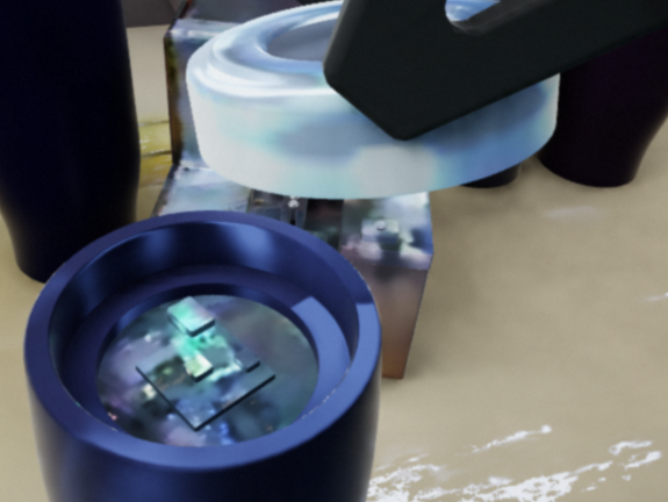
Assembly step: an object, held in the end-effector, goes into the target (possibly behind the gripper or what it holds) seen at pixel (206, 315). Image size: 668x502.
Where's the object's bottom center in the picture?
[371, 120]
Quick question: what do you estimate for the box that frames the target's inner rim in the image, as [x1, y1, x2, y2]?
[49, 221, 357, 445]
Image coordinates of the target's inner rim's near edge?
[186, 445]
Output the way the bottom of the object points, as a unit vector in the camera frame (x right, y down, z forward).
[0.11, 0.86, 0.50]
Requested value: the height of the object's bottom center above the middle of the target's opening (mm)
43 mm
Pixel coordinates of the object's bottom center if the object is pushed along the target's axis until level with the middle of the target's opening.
[346, 300]
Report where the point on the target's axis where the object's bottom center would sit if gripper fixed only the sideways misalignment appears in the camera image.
[199, 131]
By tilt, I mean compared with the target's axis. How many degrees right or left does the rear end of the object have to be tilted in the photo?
9° right.
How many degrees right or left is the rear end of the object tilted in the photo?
9° left.
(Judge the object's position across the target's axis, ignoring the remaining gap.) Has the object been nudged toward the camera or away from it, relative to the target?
Away from it
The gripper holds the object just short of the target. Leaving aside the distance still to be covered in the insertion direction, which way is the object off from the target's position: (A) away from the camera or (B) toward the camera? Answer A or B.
A
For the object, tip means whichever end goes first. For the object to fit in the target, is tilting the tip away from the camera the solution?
Yes
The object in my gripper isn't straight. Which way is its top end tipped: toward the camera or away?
Away from the camera.
